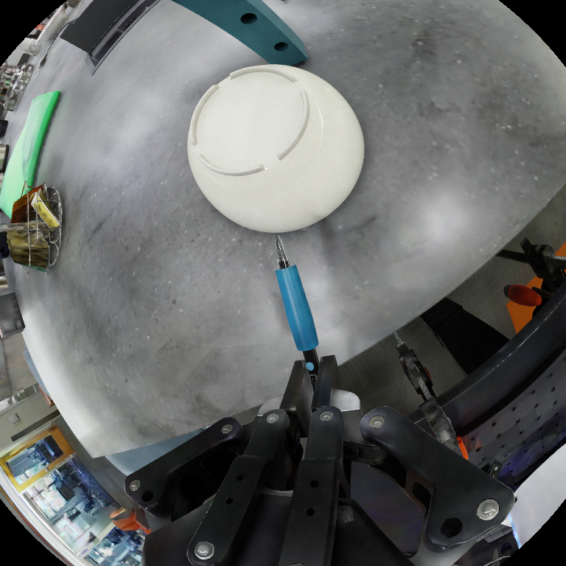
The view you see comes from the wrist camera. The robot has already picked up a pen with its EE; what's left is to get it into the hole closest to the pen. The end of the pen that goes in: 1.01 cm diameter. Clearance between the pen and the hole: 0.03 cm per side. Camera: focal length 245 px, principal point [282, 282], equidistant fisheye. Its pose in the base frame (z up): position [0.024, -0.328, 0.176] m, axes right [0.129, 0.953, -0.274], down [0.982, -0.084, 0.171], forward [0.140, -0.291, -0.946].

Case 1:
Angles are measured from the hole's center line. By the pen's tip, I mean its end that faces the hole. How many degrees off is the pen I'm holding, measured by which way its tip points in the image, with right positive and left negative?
-9°
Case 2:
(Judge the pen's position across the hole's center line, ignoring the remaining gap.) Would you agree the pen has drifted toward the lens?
Yes
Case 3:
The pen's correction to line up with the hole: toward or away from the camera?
Away
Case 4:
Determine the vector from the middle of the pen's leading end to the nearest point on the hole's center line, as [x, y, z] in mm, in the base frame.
[0.0, -0.3, -3.0]
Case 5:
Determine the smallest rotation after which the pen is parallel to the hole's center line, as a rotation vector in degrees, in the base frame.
[0, -4, -8]
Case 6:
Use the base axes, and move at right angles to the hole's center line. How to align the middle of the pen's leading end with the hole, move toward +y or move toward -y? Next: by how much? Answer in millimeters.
-y, 0.3 mm
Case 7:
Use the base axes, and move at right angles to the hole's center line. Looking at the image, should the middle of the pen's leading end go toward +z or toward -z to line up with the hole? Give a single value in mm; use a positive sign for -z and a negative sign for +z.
3.0
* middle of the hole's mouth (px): [248, 18]
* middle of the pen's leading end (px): [276, 236]
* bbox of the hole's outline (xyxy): [240, 13, 257, 24]
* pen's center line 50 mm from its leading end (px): [305, 337]
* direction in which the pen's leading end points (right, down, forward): [-0.28, -0.95, -0.16]
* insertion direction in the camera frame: [-0.13, -0.98, -0.14]
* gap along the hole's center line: 150.4 mm
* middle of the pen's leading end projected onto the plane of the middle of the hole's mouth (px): [247, 15]
